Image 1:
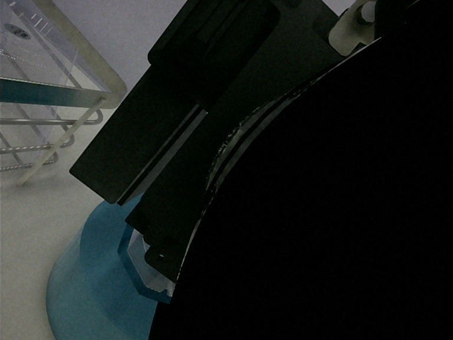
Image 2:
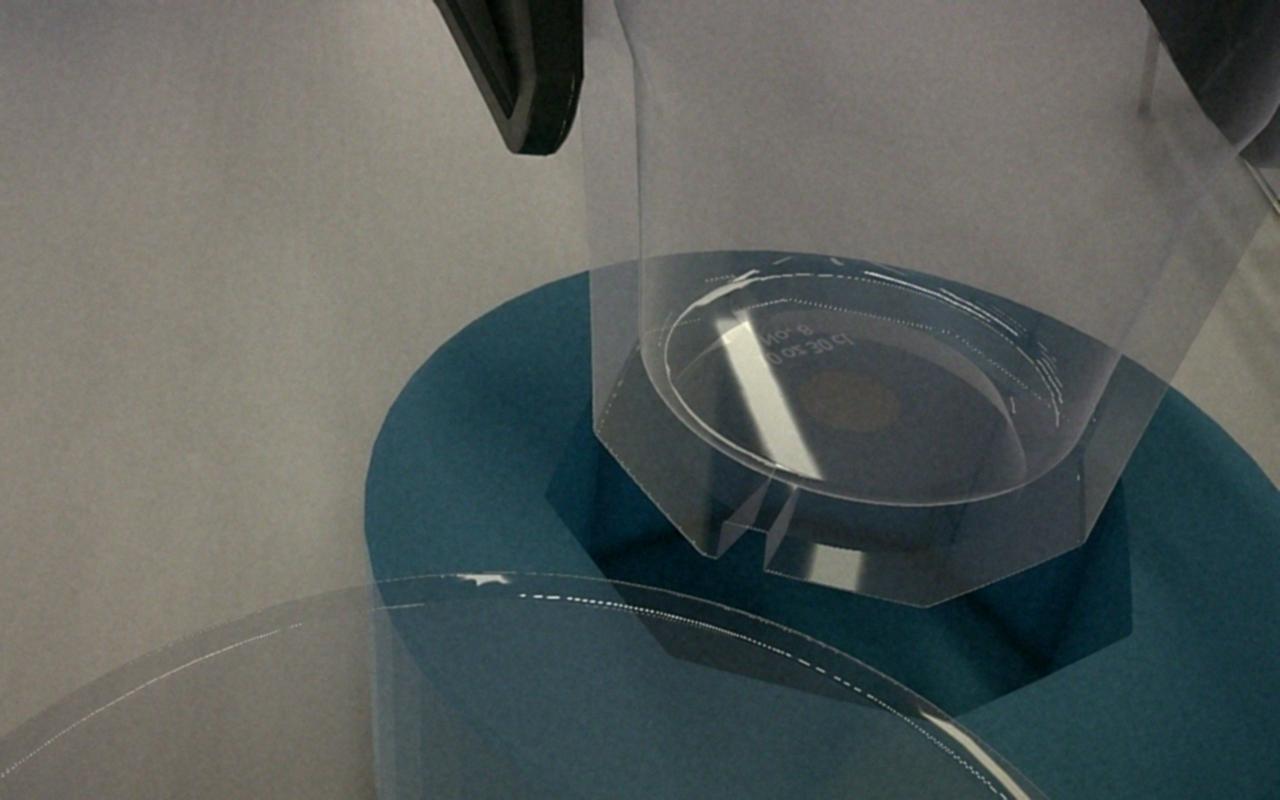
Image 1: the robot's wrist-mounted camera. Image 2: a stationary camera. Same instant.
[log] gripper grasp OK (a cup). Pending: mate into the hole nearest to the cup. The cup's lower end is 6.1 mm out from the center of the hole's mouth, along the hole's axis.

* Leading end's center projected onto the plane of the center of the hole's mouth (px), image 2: [836, 467]

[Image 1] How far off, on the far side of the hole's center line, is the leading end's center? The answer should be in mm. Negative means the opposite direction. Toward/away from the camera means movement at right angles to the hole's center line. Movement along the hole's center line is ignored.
-4

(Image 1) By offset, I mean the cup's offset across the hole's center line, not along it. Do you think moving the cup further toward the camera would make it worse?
Yes

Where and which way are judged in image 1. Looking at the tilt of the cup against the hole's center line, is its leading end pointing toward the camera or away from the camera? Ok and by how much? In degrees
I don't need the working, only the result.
Away, 1°

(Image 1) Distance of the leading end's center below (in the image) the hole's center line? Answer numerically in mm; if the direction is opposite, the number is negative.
+1
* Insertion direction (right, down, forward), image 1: [-0.65, 0.66, 0.38]
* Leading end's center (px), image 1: [170, 253]
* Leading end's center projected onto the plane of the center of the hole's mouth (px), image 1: [165, 258]
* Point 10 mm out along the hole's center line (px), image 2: [858, 426]
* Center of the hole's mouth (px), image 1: [167, 255]
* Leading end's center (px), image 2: [844, 431]
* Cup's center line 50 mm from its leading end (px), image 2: [927, 66]
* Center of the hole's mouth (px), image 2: [844, 487]
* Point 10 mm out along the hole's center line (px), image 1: [175, 247]

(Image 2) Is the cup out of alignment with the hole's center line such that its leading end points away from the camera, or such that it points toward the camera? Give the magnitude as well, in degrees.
Toward, 1°
